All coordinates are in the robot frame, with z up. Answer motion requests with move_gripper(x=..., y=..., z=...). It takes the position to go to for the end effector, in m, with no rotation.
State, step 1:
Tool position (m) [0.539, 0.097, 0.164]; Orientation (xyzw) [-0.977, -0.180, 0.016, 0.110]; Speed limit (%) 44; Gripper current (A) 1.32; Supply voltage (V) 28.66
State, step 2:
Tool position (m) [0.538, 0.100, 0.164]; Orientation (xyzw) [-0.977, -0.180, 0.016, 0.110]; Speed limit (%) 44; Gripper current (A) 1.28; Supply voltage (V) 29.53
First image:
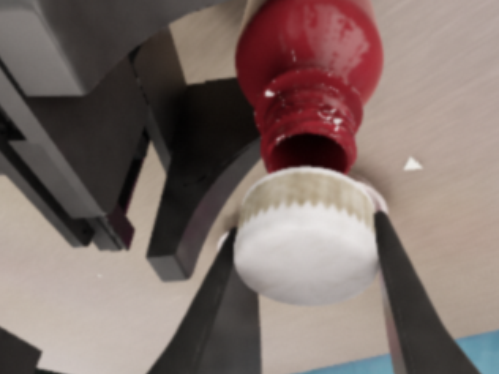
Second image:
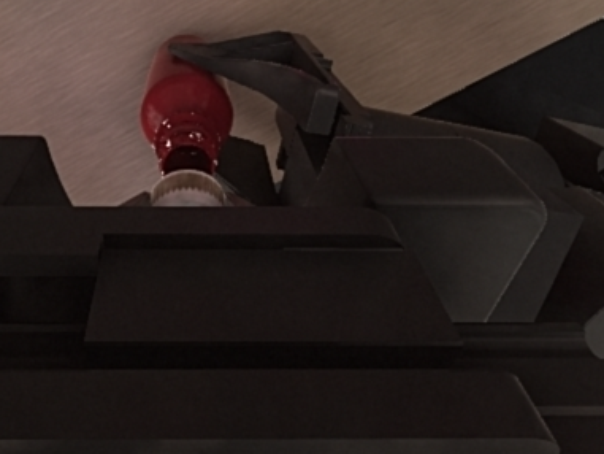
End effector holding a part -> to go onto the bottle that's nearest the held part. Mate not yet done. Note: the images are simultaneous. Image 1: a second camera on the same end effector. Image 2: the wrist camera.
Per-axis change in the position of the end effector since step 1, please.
[-0.001, 0.003, 0.000]

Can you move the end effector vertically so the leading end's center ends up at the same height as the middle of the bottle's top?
move_gripper(x=0.538, y=0.100, z=0.144)

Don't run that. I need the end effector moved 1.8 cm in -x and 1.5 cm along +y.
move_gripper(x=0.520, y=0.115, z=0.164)
